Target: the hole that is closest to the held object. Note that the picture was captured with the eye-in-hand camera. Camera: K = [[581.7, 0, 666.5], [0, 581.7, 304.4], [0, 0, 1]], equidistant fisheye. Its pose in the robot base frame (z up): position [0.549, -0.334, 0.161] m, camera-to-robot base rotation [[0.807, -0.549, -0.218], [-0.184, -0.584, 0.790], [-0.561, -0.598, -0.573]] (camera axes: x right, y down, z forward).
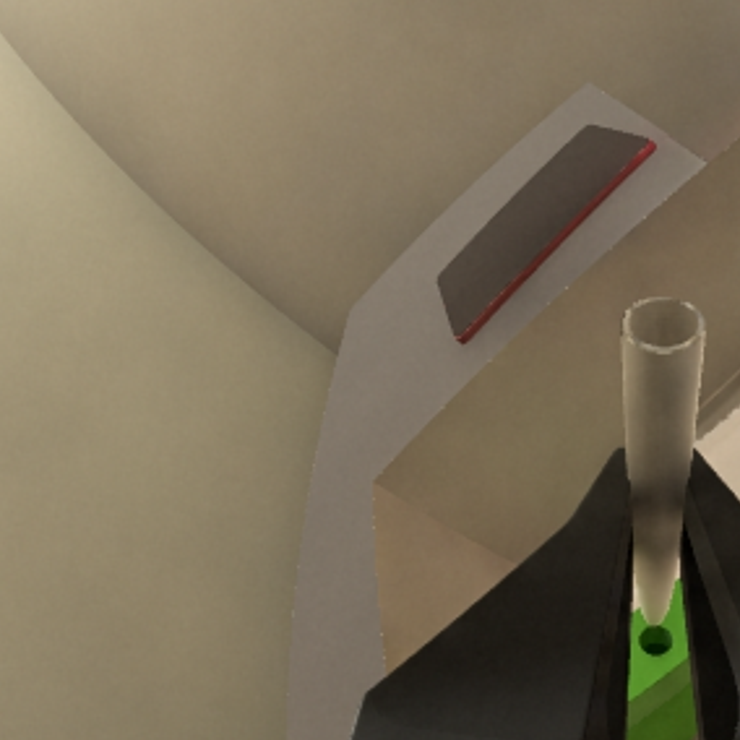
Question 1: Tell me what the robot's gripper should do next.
Swing the held object's rear end 2.7° to the far side, pivoting on its leading end. Shift the held object 1.8 mm to the near side. Then guide it straight in.
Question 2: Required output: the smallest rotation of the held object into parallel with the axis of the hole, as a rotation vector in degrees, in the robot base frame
[-2, 0, 2]
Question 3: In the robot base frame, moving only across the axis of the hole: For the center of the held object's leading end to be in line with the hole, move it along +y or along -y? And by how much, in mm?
1.9 mm -y
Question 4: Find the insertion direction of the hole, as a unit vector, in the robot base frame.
[-0.58, 0.02, -0.82]
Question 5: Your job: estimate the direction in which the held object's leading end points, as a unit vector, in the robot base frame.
[-0.58, 0.07, -0.81]
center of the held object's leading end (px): (653, 618)
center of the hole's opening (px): (655, 640)
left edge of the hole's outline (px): (638, 640)
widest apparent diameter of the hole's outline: 34 px
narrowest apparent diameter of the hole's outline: 30 px
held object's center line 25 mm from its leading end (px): (654, 584)
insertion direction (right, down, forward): [-0.01, 0.79, 0.61]
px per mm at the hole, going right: 3.6
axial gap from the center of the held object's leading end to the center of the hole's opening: 13.0 mm
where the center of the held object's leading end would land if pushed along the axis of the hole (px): (654, 634)
